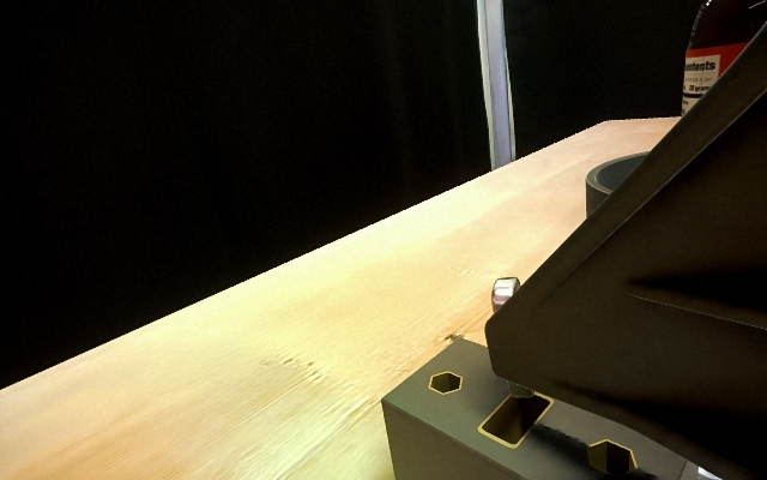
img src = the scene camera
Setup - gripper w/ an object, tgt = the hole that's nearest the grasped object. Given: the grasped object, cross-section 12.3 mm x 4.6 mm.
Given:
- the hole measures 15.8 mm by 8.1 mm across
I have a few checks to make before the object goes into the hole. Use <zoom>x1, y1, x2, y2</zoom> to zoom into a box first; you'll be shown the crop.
<zoom>390, 230, 640, 480</zoom>
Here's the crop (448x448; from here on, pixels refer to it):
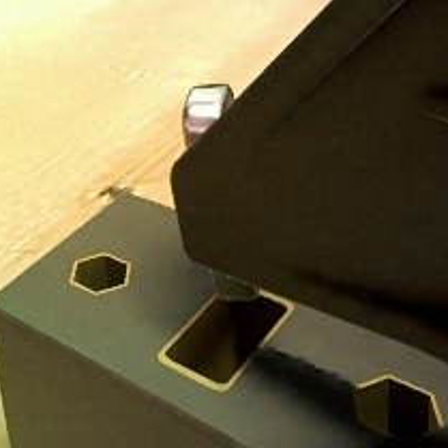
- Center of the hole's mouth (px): (227, 330)
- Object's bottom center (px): (242, 284)
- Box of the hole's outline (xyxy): [161, 282, 290, 387]
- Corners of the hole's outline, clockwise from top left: (230, 282), (290, 307), (223, 387), (161, 355)
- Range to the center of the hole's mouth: 10.6 cm
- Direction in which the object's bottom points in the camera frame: [0.24, 0.95, 0.21]
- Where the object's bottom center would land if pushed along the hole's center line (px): (243, 298)
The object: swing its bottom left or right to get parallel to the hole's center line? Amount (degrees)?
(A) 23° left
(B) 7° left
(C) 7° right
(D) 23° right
B
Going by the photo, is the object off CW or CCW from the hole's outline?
It's off 24° CCW.
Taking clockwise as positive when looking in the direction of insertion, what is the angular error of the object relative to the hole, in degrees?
-24°
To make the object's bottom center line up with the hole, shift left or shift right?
Left
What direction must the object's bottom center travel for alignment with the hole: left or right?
Left
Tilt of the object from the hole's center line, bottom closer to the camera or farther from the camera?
Closer
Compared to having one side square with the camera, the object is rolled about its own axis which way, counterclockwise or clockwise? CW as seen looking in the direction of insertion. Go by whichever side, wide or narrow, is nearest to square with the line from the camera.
Clockwise
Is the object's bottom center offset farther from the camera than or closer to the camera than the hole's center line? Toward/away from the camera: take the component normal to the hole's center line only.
Farther
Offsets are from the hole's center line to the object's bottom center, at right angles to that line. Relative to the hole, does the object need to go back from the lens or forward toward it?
Forward toward the lens, 6 mm.
